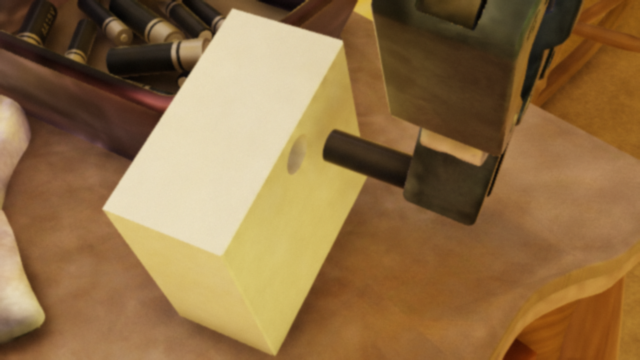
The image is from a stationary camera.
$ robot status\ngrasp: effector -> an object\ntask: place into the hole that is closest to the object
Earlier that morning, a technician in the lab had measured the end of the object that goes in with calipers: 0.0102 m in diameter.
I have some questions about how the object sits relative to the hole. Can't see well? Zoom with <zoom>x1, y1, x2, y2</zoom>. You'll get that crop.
<zoom>260, 50, 460, 250</zoom>
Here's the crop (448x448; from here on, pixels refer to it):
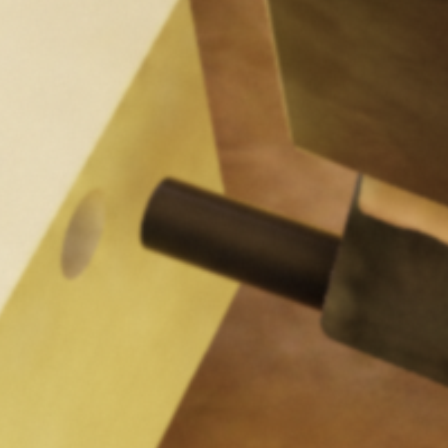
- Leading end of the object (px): [154, 211]
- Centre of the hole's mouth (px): [83, 234]
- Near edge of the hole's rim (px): [66, 229]
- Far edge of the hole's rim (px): [100, 239]
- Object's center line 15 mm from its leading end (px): [259, 248]
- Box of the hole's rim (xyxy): [61, 188, 105, 279]
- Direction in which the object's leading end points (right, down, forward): [-0.90, -0.33, 0.29]
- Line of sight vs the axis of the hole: 68.9°
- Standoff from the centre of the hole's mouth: 7.8 mm
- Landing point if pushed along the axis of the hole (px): [101, 193]
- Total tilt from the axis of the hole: 2.3°
